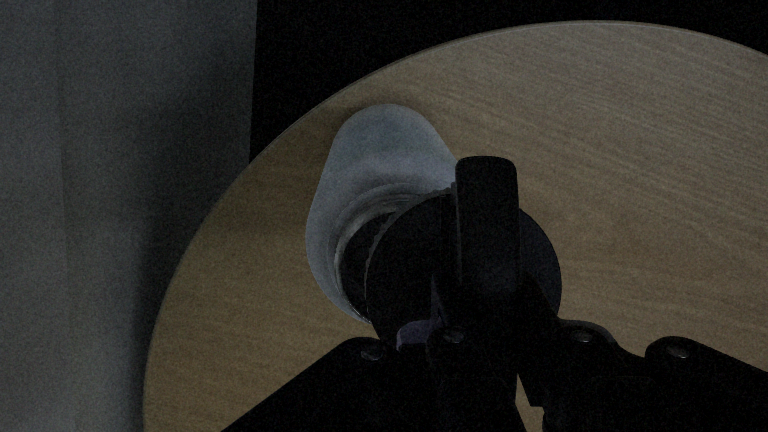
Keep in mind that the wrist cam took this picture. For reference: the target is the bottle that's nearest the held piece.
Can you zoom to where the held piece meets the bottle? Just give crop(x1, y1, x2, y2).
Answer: crop(250, 12, 670, 432)
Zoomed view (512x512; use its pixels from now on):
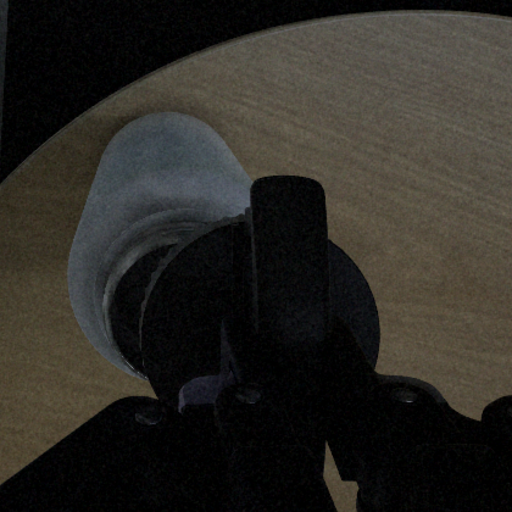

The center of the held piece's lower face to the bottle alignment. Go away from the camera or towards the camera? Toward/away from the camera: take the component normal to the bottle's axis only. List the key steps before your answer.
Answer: Leading end at (250, 323), bottle at (186, 317)
Gap along the axis ≈ 23.8 mm
Pushed straight on, it lands at (240, 295)
Its miss has a component of 7.9 px towards the camera
Scale that way ≈ 2.69 px/mm
Offset = 7.9 / 2.69 = 2.9 mm
So: away

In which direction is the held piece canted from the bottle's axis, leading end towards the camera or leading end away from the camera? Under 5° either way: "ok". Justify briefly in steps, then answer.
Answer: Leading end at (250, 323)
50 mm back along its center line: (281, 368)
If it were straight, that would be at (279, 404)
The difference has a component of 32.5 px towards the camera
At about 3.66 px/mm, that's 32.5 / 3.66 = 8.9 mm
Its tail end leans asin(8.9 / 50) = 10° that way, so its leading end points away from the camera
So: away

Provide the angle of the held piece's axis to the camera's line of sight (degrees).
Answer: 15°

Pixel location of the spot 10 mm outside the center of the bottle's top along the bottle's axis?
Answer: (188, 328)

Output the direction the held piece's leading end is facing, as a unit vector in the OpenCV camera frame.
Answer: [-0.03, -0.11, 0.99]

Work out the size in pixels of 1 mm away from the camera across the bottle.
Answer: 2.7
